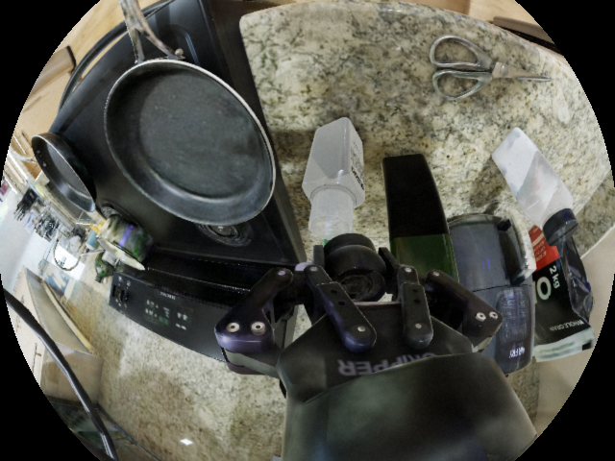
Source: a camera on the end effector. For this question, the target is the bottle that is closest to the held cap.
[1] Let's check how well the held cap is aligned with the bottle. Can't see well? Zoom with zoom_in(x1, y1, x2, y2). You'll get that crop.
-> zoom_in(280, 220, 430, 370)
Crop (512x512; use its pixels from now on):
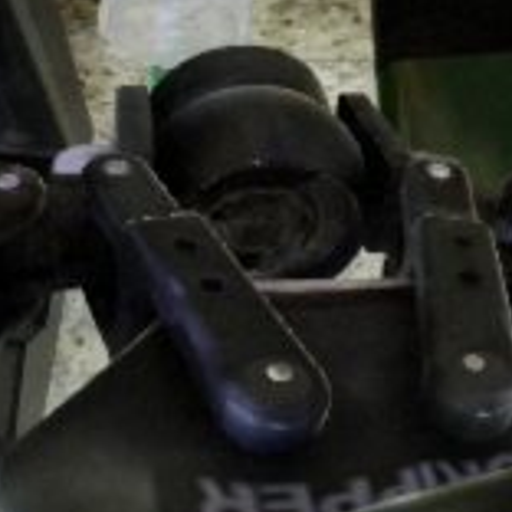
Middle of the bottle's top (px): [172, 29]
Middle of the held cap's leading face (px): [234, 124]
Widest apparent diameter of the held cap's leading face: 190 px
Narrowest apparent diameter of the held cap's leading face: 145 px
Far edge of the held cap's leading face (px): [230, 191]
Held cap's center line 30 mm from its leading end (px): [252, 212]
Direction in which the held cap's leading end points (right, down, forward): [0.01, -0.54, 0.84]
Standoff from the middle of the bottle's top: 29.2 mm
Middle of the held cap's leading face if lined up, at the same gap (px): [160, 124]
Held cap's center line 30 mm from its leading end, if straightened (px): [225, 239]
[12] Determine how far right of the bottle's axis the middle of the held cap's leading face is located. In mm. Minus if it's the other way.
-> 18.2
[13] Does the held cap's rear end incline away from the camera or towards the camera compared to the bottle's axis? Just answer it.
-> Towards
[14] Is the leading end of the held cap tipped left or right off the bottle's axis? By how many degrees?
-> Left, 9°
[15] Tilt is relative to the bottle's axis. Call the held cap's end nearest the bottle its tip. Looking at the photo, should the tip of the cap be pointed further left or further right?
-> It should be pointed further right.
